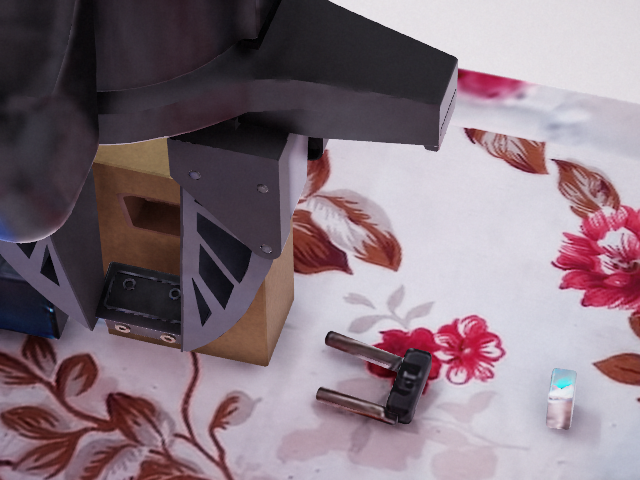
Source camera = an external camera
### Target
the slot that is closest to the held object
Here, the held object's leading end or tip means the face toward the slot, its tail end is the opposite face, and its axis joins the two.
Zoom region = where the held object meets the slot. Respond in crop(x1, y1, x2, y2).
crop(50, 160, 290, 400)
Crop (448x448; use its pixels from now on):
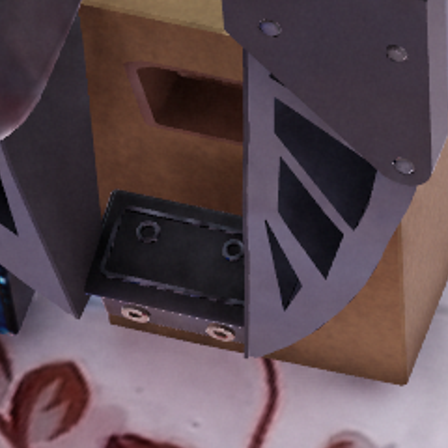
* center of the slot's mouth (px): (233, 112)
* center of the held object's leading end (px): (209, 221)
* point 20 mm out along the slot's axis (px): (183, 220)
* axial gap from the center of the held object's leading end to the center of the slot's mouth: 10 mm
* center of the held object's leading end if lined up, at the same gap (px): (208, 166)
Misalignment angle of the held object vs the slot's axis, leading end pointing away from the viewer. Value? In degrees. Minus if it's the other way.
-16
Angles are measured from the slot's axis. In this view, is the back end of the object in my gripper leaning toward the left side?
No
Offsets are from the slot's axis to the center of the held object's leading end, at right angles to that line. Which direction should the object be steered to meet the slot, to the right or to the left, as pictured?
It should be steered to the left.
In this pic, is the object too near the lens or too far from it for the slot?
Too far
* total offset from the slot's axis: 11 mm
